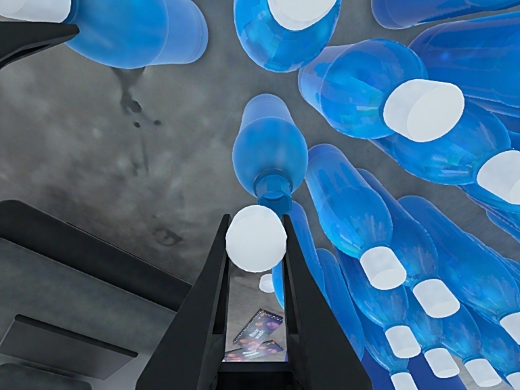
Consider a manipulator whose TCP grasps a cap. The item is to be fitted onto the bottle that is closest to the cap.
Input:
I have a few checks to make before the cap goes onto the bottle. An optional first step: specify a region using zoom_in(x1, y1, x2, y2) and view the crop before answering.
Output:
zoom_in(150, 130, 300, 280)
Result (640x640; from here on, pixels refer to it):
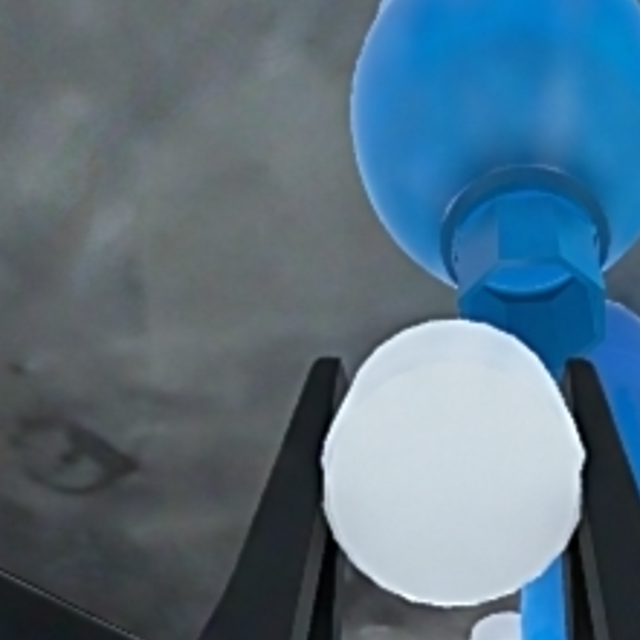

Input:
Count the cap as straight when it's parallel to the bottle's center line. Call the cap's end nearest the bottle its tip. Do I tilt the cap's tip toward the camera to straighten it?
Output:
Yes.

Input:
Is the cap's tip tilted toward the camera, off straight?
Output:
No.

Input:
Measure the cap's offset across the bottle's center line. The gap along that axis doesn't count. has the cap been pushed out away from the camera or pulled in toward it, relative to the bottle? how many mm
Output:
pulled in toward the camera, 1.0 mm

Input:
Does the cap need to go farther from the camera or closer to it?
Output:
Farther from the camera, by 1.0 mm.

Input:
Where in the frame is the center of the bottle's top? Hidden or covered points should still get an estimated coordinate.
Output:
(532, 319)

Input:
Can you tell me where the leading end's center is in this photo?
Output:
(453, 428)

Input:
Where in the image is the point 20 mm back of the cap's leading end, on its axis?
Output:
(453, 474)

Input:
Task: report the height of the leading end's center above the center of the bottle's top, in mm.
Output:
27.3 mm

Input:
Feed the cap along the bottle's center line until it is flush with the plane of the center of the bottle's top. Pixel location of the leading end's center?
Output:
(455, 317)

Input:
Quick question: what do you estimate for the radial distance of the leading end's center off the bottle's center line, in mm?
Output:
12.6 mm
